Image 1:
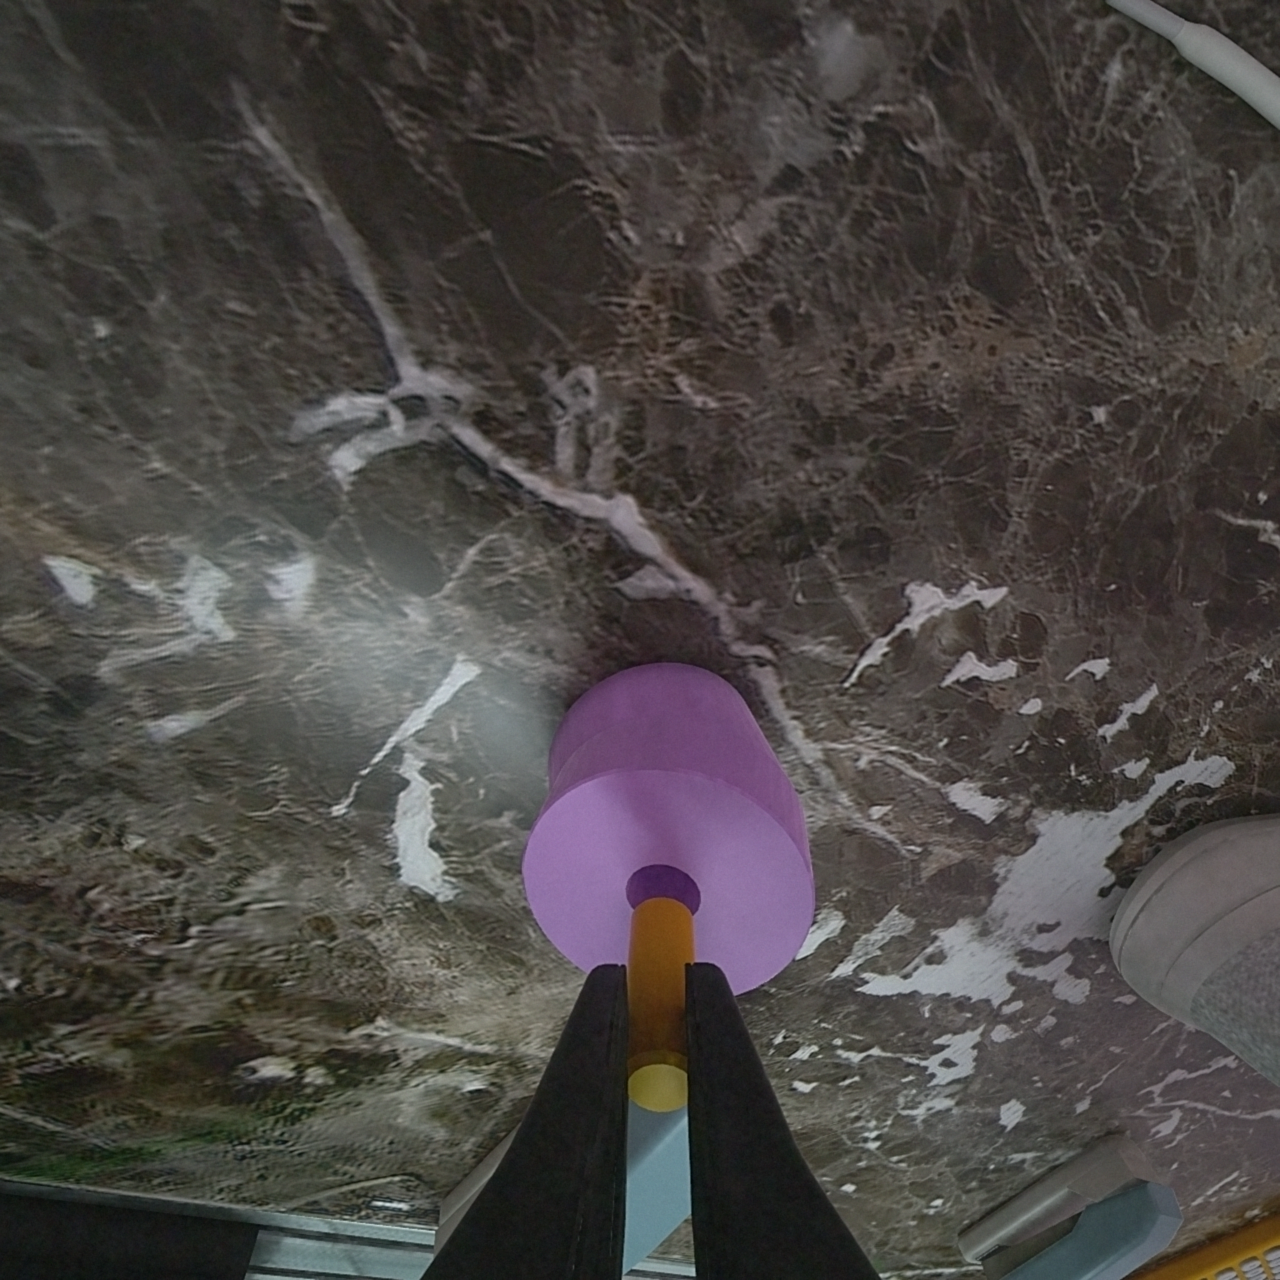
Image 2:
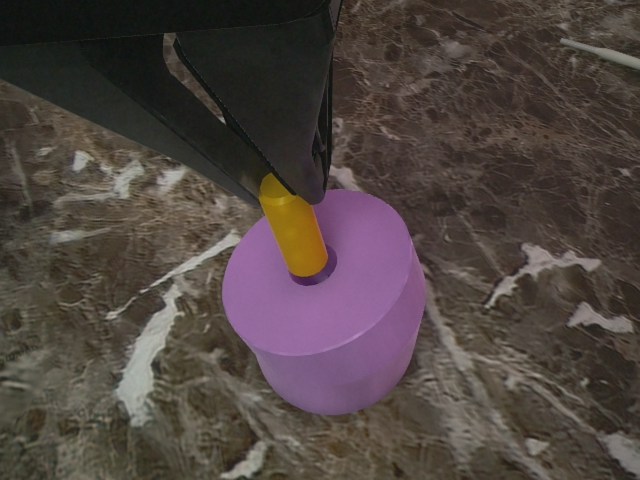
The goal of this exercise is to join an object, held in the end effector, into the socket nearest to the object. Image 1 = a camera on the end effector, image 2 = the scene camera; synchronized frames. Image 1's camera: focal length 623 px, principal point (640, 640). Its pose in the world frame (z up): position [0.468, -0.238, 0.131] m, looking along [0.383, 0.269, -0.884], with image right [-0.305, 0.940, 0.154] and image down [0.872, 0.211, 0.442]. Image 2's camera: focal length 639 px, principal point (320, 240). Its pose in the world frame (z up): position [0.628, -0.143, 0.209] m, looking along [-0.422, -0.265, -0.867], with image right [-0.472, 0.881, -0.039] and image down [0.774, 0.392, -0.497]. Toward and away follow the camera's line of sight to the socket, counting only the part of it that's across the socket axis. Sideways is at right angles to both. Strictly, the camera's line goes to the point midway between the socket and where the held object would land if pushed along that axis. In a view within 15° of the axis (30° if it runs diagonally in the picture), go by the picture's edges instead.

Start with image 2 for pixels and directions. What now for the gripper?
Tilt the object's back end 6° left and 3° away from the camera, pivoting on its leading end. Move the object 1.7 mm away from the camera. Then push it straight in.

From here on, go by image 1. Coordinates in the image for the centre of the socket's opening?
(662, 895)

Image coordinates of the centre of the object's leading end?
(661, 918)

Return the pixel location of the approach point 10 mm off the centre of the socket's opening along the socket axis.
(656, 935)

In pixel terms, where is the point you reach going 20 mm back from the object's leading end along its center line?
(661, 1012)

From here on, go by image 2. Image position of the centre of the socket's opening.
(312, 264)

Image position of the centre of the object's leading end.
(307, 261)

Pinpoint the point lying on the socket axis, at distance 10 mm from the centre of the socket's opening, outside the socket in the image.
(300, 243)

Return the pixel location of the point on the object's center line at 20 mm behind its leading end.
(290, 215)

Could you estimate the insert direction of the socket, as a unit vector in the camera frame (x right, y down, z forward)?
[0.32, 0.60, 0.73]

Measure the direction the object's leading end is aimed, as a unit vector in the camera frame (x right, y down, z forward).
[0.20, 0.61, 0.76]

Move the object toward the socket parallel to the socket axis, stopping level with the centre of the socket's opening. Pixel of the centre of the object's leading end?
(312, 269)

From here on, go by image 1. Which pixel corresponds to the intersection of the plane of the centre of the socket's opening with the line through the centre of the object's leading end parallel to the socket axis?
(664, 902)

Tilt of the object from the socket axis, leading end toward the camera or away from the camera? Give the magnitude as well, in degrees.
2° away

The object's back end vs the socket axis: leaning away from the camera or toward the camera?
Toward
